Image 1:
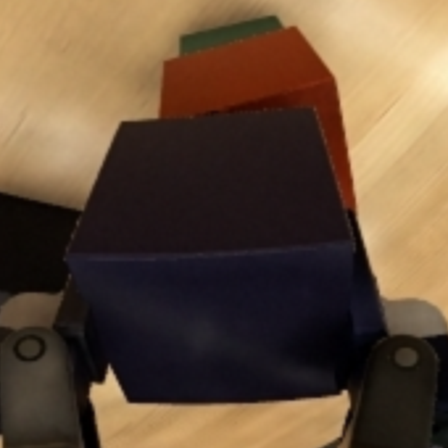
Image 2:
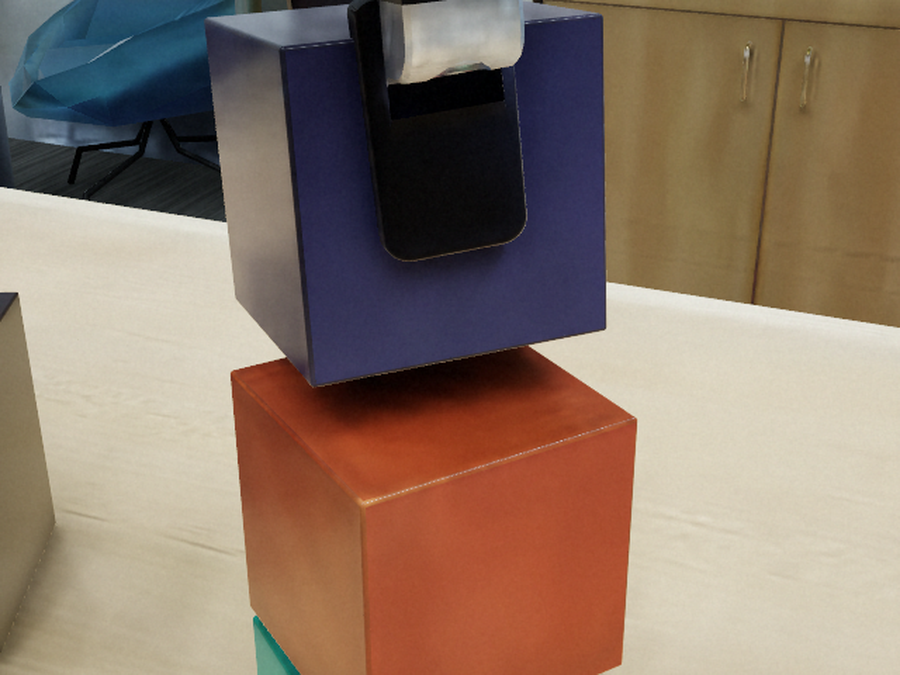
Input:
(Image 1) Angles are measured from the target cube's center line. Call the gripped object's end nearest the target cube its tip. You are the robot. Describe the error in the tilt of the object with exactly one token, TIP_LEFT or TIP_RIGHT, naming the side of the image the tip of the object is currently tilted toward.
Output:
TIP_RIGHT
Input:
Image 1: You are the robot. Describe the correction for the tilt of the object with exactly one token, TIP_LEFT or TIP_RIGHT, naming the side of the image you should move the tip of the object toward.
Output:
TIP_LEFT
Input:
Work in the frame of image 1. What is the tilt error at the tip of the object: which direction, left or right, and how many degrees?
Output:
Right, 6.3°
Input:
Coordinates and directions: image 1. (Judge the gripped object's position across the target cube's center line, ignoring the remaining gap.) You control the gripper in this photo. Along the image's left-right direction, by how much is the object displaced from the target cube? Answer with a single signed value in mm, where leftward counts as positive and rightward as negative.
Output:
+12.1 mm
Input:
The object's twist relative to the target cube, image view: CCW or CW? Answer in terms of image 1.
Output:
CW
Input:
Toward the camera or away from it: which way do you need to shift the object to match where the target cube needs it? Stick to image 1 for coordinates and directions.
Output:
Away
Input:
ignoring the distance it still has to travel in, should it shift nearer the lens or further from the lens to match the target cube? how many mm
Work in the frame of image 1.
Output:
further from the lens, 3.1 mm
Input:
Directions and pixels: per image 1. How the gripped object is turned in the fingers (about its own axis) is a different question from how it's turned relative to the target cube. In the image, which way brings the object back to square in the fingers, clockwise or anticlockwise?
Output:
clockwise
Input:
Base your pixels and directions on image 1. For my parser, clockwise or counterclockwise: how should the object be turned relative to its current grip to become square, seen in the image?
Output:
clockwise
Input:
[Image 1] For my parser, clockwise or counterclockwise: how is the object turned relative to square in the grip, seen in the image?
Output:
counterclockwise
